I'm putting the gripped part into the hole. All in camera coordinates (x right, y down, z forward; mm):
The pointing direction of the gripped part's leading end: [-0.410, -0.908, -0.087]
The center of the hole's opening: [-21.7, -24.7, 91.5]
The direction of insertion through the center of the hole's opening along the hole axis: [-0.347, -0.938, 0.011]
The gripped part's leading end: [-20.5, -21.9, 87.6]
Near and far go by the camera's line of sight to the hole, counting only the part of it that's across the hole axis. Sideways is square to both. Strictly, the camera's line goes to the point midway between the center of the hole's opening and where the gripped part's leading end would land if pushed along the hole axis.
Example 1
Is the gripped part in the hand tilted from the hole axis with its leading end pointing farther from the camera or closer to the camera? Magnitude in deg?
Closer, 5°
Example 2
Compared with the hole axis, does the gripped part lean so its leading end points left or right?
Left
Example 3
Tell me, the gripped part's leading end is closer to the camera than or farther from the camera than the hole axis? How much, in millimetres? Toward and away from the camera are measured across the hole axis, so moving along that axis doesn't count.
Closer, 4 mm
